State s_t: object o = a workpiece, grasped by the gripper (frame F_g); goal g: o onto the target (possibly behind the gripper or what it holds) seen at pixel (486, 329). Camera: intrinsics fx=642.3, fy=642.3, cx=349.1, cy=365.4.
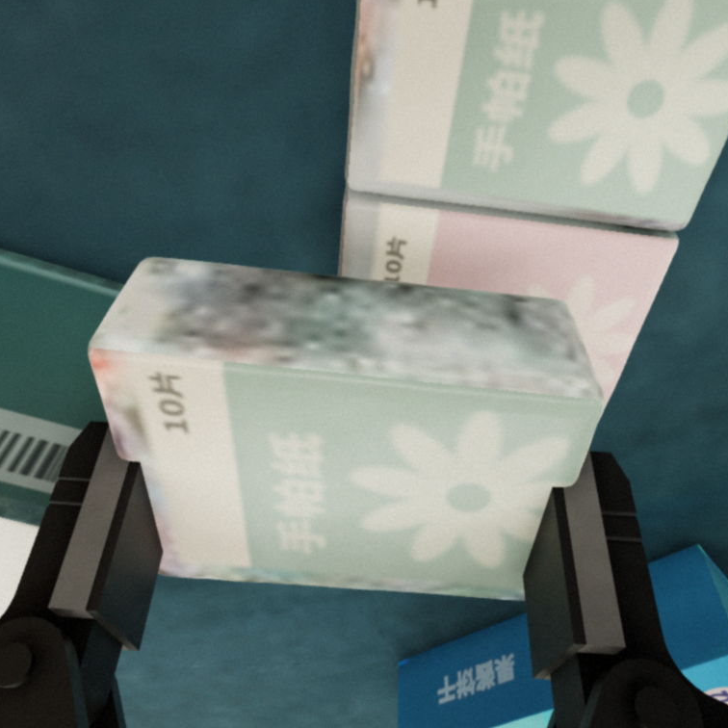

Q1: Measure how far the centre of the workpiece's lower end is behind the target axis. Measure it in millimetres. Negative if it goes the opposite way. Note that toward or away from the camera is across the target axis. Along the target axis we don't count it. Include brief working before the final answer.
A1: Leading end at (352, 385), target at (486, 329)
Gap along the axis ≈ 29.7 mm
Pushed straight on, it lands at (358, 303)
Its miss has a component of 35.7 px toward the viewer
Scale that way ≈ 3.7 px/mm
Offset = 35.7 / 3.7 = 9.6 mm
Answer: -9.6
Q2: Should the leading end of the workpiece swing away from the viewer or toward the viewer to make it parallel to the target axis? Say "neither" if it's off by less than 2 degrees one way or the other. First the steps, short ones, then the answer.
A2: If it were straight, the workpiece would be seen about 39° from end-on
It's seen about 40° from end-on
Its tail end leans 40 - 39 = 1° away from the viewer, so its leading end points toward the viewer
Answer: neither
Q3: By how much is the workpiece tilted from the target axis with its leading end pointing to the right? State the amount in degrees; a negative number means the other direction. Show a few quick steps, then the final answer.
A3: Leading end at (352, 385)
20 mm back along its center line: (345, 463)
If it were straight, that would be at (346, 461)
The difference has a component of 1.0 px to the left
At about 6.01 px/mm, that's 1.0 / 6.01 = 0.2 mm
Its tail end leans asin(0.2 / 20) = 1° that way, so its leading end points to the right
Answer: 1
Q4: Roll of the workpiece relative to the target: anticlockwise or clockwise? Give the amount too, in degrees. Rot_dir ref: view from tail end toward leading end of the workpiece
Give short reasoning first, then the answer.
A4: Across its leading end, its midline runs from (167, 374) to (539, 397)
Matched to the target, that would run from (166, 365) to (536, 406)
So it's rolled about 4° anticlockwise
Answer: Anticlockwise, 4 degrees
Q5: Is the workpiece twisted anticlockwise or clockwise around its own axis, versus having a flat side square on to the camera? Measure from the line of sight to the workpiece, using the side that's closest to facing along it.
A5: Anticlockwise
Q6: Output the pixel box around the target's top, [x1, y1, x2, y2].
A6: [327, 201, 683, 430]
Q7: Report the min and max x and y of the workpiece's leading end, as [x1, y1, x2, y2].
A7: [147, 256, 555, 486]
